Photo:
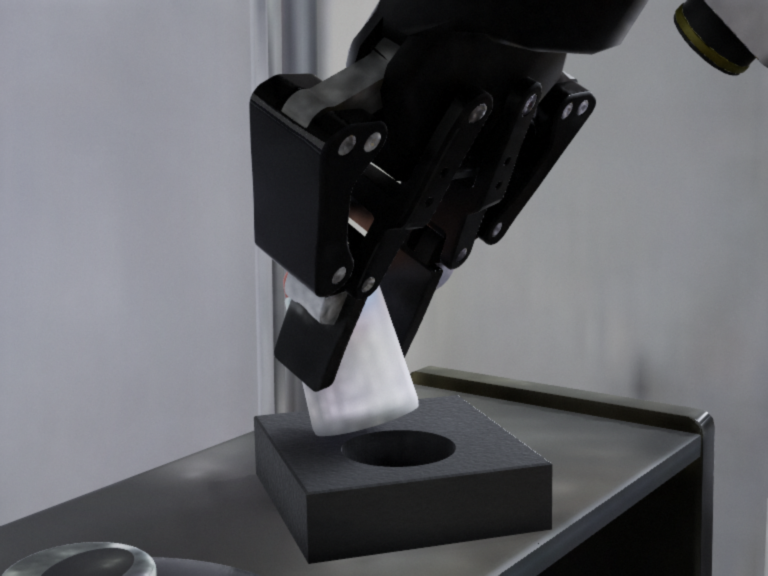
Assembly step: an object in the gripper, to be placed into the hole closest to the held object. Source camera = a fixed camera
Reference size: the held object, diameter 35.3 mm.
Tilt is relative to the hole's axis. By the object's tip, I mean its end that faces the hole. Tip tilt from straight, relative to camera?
8° toward the camera.
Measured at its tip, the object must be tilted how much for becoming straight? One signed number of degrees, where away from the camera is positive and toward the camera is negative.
+8°
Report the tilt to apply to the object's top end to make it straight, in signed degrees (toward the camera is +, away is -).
+8°
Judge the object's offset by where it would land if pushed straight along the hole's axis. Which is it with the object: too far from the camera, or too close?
Too far from the camera, 9 mm.
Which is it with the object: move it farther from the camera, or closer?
Move it closer to the camera, 9 mm.
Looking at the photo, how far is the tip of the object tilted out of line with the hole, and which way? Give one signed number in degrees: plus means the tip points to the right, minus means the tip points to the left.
14°
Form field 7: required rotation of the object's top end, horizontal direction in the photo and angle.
Right, 14°
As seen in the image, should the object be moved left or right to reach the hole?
Right
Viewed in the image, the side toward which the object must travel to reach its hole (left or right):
Right
